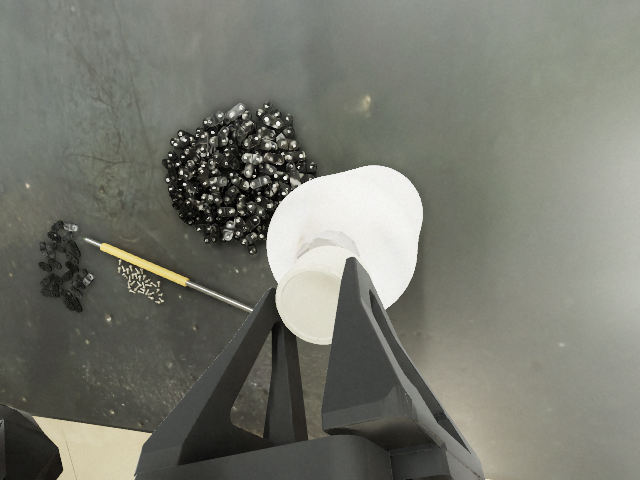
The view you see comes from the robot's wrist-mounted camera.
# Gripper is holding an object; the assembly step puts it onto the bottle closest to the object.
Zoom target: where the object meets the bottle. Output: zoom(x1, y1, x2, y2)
zoom(260, 170, 420, 330)
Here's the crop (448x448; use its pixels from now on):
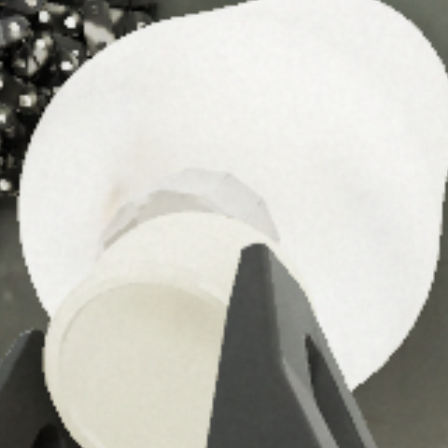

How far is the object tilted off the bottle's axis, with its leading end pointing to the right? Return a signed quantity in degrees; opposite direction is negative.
1

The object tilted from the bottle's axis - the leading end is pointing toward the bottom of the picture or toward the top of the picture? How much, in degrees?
1° up

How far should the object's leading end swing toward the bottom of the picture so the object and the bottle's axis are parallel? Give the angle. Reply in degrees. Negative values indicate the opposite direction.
1

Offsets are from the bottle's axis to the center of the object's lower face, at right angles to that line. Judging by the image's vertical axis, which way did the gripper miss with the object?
Down

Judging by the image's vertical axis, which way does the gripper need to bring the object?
Up

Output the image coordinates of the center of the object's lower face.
x=201, y=322

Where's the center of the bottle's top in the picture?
x=175, y=273

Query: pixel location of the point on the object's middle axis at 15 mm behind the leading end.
x=175, y=355

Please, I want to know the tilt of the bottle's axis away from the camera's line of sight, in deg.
23

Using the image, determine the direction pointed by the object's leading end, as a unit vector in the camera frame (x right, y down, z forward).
[0.30, -0.23, 0.93]

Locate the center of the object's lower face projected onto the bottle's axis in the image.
x=150, y=300

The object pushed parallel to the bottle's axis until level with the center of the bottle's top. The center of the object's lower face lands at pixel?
x=222, y=293
